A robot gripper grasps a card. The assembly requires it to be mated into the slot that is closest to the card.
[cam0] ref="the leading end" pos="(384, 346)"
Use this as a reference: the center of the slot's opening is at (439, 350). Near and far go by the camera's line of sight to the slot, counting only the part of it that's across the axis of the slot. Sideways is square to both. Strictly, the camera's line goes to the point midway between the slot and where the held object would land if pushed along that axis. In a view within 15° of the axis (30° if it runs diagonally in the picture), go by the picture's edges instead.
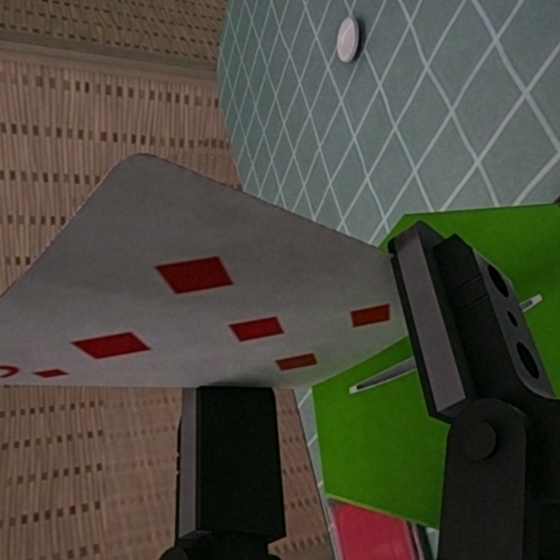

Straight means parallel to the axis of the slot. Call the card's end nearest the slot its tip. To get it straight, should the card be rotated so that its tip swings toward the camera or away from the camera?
Toward the camera
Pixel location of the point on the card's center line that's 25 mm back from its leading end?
(318, 335)
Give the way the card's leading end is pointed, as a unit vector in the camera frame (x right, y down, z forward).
[0.56, 0.14, 0.82]
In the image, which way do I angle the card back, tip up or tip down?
Tip down
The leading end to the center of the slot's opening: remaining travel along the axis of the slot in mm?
24.4 mm
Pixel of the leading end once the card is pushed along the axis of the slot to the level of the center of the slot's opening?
(432, 376)
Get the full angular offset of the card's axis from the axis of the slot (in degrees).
15
